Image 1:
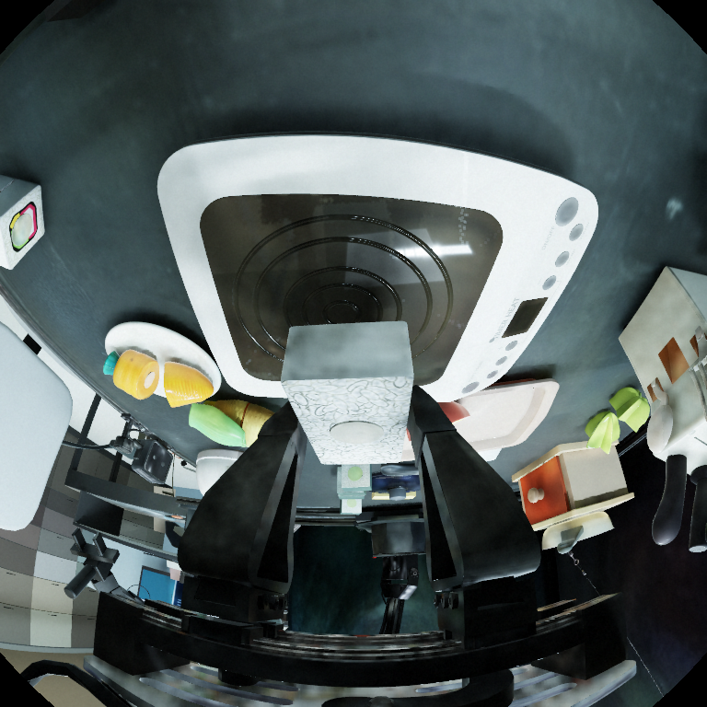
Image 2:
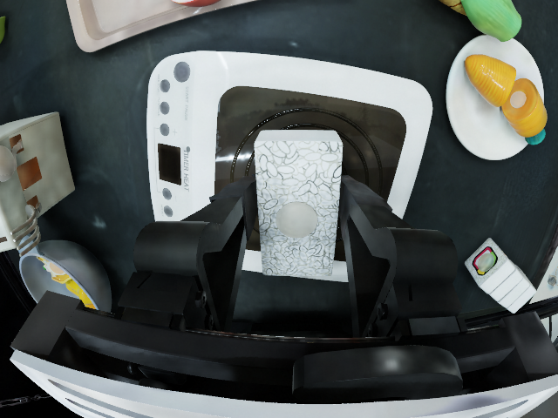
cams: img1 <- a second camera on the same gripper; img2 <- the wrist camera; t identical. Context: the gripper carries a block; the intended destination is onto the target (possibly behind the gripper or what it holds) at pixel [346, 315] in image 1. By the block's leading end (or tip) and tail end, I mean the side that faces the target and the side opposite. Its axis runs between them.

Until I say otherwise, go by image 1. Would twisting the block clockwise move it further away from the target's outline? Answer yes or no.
No
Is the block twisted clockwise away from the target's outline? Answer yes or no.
No
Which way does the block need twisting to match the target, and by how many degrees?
Clockwise, 8°
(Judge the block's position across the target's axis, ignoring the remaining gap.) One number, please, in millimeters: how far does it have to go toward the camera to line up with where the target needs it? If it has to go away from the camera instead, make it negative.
+6.4 mm
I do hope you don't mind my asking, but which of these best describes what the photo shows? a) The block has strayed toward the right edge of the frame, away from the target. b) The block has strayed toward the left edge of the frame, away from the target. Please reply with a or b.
a
